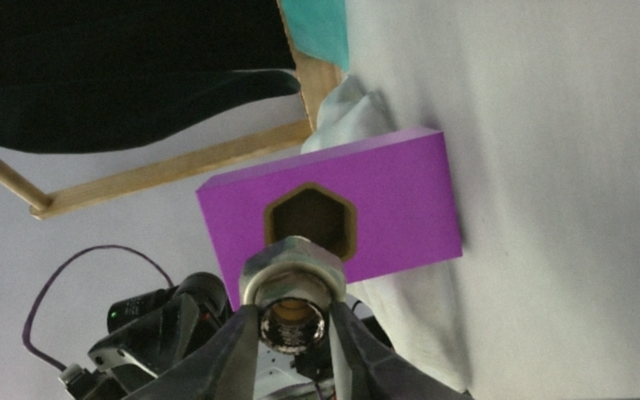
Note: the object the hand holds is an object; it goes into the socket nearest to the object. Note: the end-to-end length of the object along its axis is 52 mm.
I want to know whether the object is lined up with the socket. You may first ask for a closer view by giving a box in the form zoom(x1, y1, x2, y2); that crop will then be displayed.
zoom(210, 120, 410, 320)
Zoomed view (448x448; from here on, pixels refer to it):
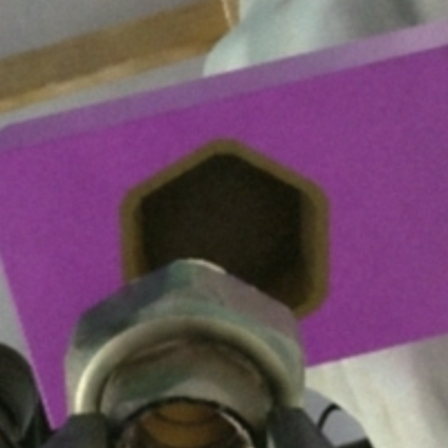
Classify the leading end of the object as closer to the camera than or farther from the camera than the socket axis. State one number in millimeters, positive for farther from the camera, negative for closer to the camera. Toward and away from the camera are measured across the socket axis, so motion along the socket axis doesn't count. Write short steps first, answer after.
Leading end at (190, 299), socket at (225, 251)
Gap along the axis ≈ 27.2 mm
Pushed straight in, it lands at (190, 257)
Its miss has a component of 4.7 px farther from the camera
Scale that way ≈ 4.07 px/mm
Offset = 4.7 / 4.07 = 1.2 mm
Answer: 1.2
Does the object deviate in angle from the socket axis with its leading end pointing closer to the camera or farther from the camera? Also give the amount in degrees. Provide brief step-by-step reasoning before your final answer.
If it were straight, the object would be seen about 21° from end-on
It's seen about 29° from end-on
Its rear end leans 29 - 21 = 8° farther from the camera, so its leading end points closer to the camera
Answer: 8 deg closer
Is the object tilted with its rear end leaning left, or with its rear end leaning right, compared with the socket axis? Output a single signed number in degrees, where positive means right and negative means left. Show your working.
Leading end at (190, 299)
30 mm back along its center line: (187, 382)
If it were straight, that would be at (190, 362)
The difference has a component of 3.8 px left
At about 5.75 px/mm, that's 3.8 / 5.75 = 0.7 mm
Its rear end leans asin(0.7 / 30) = 1° that way, so its leading end points right
Answer: -1
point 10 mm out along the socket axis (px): (227, 265)
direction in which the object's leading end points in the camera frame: [-0.04, -0.36, 0.93]
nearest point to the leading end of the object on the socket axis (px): (230, 292)
